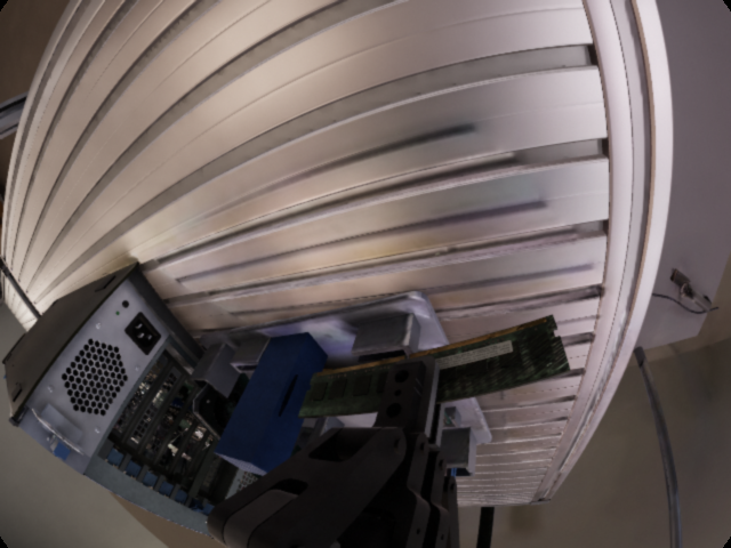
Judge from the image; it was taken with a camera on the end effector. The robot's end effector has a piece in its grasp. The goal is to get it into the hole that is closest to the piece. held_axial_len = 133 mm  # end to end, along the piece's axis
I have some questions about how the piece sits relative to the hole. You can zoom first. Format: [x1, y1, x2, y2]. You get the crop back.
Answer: [200, 248, 500, 548]
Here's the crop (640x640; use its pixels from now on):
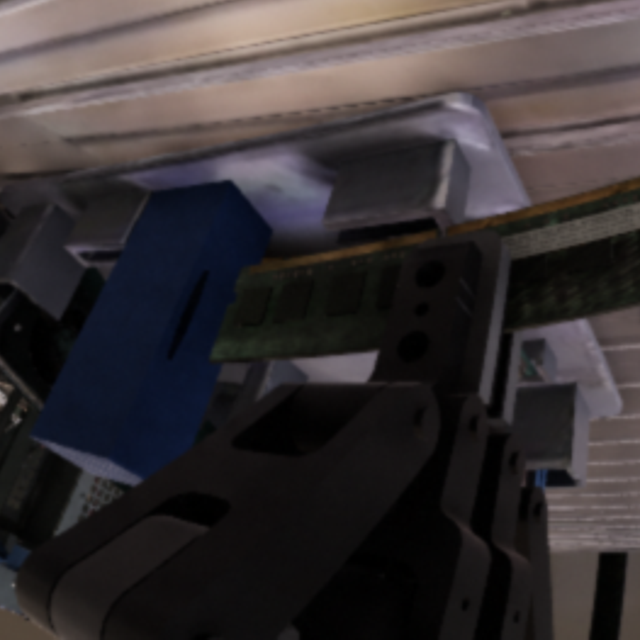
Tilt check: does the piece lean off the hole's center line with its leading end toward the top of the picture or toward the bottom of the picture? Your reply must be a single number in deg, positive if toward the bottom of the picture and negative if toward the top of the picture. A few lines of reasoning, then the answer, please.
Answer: Leading end at (227, 313)
50 mm back along its center line: (392, 290)
If it were straight, that would be at (397, 307)
The difference has a component of 17.2 px toward the top of the picture
At about 4.32 px/mm, that's 17.2 / 4.32 = 4.0 mm
Its rear end leans asin(4.0 / 50) = 5° that way, so its leading end points toward the bottom of the picture
Answer: 5
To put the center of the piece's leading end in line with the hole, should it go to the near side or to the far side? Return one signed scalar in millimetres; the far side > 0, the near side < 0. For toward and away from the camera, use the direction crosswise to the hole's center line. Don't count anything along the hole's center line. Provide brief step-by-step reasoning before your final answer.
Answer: Leading end at (227, 313), hole at (189, 312)
Gap along the axis ≈ 14.1 mm
Pushed straight in, it lands at (188, 313)
Its miss has a component of 0.1 px to the near side
Scale that way ≈ 2.44 px/mm
Offset = 0.1 / 2.44 = 0.0 mm
Answer: 0.0
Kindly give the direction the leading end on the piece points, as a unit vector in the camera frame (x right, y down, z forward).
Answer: [-0.85, 0.31, 0.43]
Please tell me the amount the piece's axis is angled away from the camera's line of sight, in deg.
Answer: 48
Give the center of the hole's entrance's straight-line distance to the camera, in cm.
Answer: 19.1 cm
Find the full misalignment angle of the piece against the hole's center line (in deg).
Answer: 5
